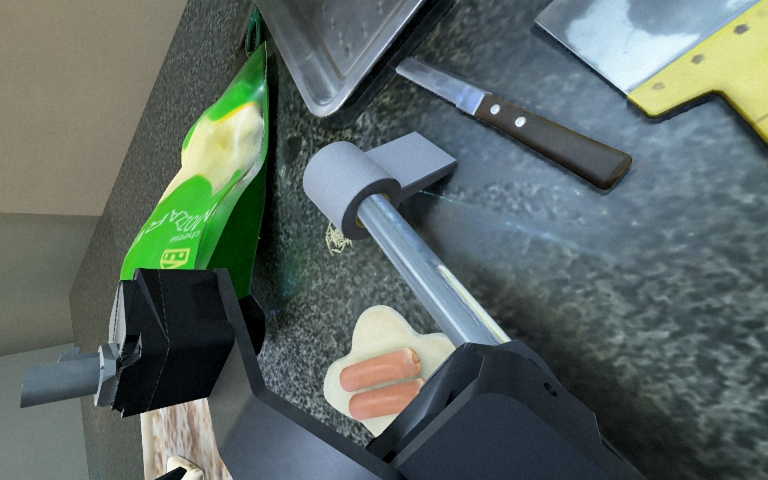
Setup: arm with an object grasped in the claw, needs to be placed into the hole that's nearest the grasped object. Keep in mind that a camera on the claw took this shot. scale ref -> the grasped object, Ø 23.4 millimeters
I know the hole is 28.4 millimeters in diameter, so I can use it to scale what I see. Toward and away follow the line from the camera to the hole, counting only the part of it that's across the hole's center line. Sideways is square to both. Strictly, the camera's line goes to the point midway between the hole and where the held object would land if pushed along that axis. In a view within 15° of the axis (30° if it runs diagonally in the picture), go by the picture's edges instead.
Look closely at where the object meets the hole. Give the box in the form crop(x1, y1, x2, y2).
crop(320, 130, 480, 290)
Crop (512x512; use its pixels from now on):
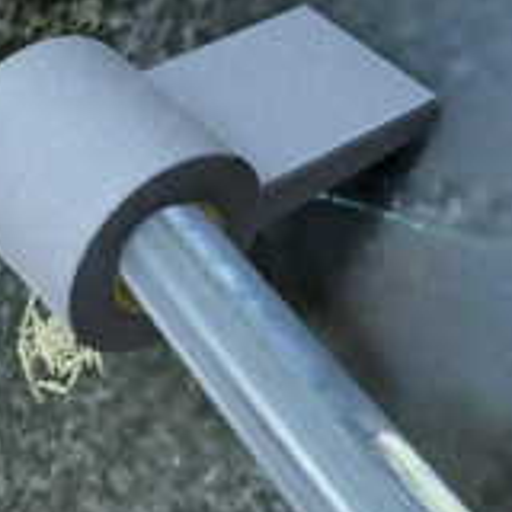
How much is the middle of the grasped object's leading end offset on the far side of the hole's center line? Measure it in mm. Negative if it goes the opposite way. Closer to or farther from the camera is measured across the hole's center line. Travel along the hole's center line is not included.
-8.7
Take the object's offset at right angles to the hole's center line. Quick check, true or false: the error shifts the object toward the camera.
True
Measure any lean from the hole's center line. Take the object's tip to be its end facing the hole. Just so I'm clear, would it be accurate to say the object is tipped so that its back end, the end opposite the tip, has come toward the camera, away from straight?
Yes
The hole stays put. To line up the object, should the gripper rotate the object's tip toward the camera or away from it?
Rotate the tip 9° toward the camera.
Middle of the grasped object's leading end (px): x=166, y=249
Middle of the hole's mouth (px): x=170, y=259
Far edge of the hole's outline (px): x=193, y=281
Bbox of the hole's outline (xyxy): [119, 206, 218, 309]
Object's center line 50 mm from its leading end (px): x=288, y=399
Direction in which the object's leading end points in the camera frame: [-0.49, -0.63, 0.61]
